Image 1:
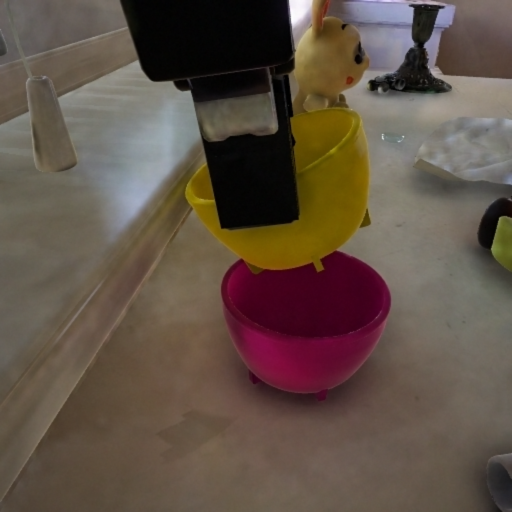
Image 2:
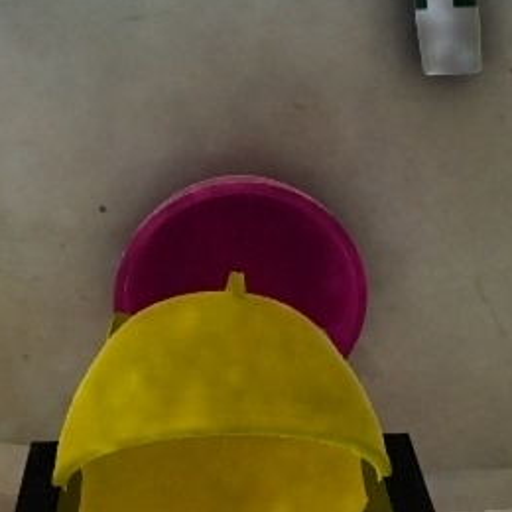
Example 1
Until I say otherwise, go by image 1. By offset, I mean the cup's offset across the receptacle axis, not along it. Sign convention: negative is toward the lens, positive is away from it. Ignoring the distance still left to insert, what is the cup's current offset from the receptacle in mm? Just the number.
6.1
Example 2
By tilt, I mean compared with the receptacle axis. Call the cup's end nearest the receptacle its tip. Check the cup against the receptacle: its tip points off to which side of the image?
Right
